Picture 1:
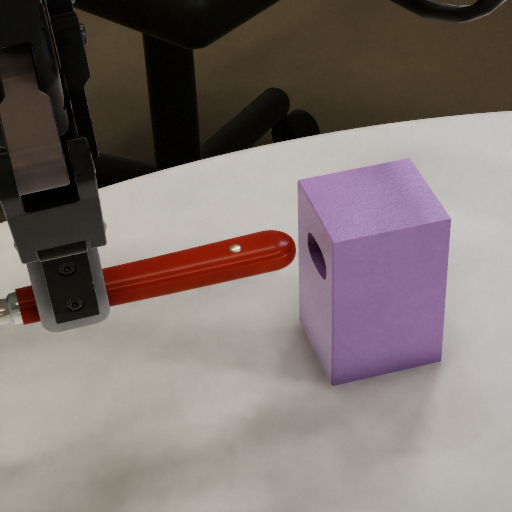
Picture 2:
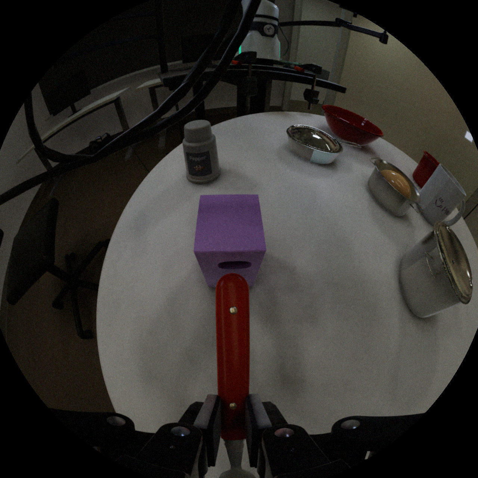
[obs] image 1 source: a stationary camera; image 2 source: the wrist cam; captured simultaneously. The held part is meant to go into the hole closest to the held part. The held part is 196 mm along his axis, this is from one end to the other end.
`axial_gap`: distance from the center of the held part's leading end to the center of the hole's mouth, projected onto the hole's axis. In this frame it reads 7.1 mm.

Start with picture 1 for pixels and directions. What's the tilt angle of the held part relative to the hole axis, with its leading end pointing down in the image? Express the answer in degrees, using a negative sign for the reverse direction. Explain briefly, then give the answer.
Leading end at [294, 244]
50 mm back along its center line: [147, 282]
If it were straight, that would be at [146, 275]
The difference has a component of 7.1 px down in the image
At about 3.1 px/mm, that's 7.1 / 3.1 = 2.3 mm
Its tail end leans asin(2.3 / 50) = 3° that way, so its leading end points up in the image
Final answer: -3
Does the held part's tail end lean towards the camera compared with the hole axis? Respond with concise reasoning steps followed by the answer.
If it were straight, the held part would be seen about 77° from end-on
It's seen about 79° from end-on
Its tail end leans 79 - 77 = 2° away from the camera, so its leading end points towards the camera
Final answer: No
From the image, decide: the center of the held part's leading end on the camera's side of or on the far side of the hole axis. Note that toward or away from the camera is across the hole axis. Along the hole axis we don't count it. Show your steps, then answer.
Picture 1: leading end at [294, 244], hole at [316, 255]
Picture 2: leading end at [232, 273], hole at [234, 265]
Let g be the gap along the axis, d the offset away from picture 1's camera, and s the offset downward in picture 1
s ≈ -5.1 mm
In picture 1 it looks 6.3 mm out along the axis: 0.97 g + 0.25 d = 6.3
In picture 2 it looks -1.6 mm across the axis (right is positive): -0.79 d + 0.61 s = -1.6
Solving: g = 7.0 mm, d = -1.9 mm
Final answer: Camera's side
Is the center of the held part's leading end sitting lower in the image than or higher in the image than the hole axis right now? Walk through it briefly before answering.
Leading end at [294, 244], hole at [316, 255]
Gap along the axis ≈ 7.1 mm
Pushed straight in, it lands at [315, 240]
Its miss has a component of 15.5 px up in the image
Scale that way ≈ 3.02 px/mm
Offset = 15.5 / 3.02 = 5.1 mm
Final answer: Higher
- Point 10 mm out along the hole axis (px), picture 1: [288, 261]
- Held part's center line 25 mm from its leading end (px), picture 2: [233, 320]
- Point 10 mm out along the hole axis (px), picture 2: [235, 281]
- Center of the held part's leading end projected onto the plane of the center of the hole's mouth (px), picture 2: [231, 261]
